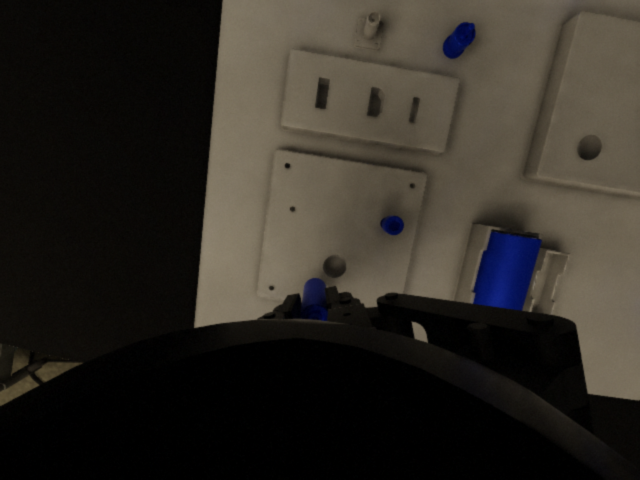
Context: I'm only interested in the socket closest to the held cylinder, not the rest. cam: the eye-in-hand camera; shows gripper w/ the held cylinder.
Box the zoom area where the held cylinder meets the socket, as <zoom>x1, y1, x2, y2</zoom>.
<zoom>260, 250, 360, 350</zoom>
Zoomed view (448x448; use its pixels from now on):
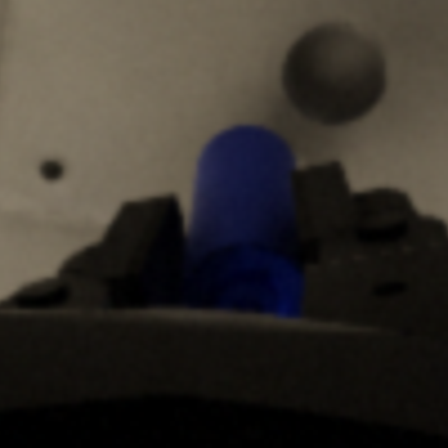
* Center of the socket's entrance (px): [335, 74]
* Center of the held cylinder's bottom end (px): [246, 173]
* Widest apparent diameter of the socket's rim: 103 px
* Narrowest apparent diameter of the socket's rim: 99 px
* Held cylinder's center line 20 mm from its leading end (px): [247, 219]
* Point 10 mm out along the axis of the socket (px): [339, 90]
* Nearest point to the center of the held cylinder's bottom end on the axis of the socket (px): [340, 94]
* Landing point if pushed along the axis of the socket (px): [247, 149]
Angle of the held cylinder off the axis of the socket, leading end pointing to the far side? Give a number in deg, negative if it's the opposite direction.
1
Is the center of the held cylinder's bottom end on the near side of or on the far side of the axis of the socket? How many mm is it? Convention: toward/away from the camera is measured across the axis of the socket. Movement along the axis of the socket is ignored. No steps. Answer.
11 mm to the far side
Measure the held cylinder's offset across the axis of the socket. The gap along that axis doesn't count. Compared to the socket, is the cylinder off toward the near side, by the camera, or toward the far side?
Toward the far side, 11 mm.
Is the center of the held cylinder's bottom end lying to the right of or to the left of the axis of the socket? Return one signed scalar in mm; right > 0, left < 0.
-16
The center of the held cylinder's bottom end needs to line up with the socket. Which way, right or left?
Right
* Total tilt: 1 degree
